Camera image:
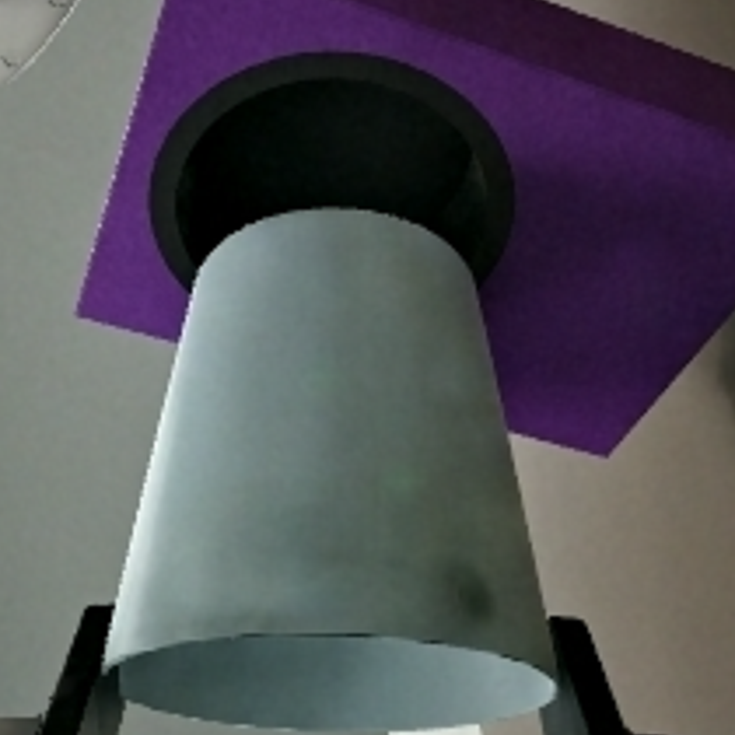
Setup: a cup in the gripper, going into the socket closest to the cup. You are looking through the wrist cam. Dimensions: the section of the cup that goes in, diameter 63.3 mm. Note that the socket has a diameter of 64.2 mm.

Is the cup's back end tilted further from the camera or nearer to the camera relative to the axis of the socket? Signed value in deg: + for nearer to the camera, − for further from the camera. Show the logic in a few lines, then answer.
Leading end at (335, 280)
50 mm back along its center line: (331, 506)
If it were straight, that would be at (336, 466)
The difference has a component of 50.1 px further from the camera
At about 3.53 px/mm, that's 50.1 / 3.53 = 14.2 mm
Its back end leans asin(14.2 / 50) = 16° that way, so its leading end points nearer to the camera
Answer: -16
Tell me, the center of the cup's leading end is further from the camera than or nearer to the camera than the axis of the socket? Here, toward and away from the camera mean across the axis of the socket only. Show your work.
Leading end at (335, 280), socket at (330, 217)
Gap along the axis ≈ 6.8 mm
Pushed straight in, it lands at (335, 259)
Its miss has a component of 42.5 px further from the camera
Scale that way ≈ 3.76 px/mm
Offset = 42.5 / 3.76 = 11.3 mm
Answer: further
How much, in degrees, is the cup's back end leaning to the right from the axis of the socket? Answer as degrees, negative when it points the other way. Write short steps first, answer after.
Leading end at (335, 280)
50 mm back along its center line: (331, 506)
If it were straight, that would be at (336, 466)
The difference has a component of 4.9 px to the left
At about 5.59 px/mm, that's 4.9 / 5.59 = 0.9 mm
Its back end leans asin(0.9 / 50) = 1° that way, so its leading end points to the right
Answer: -1
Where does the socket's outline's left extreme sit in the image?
(176, 218)
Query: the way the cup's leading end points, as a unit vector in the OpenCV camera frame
[0.03, -0.85, 0.52]
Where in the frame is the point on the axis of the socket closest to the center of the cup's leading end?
(330, 237)
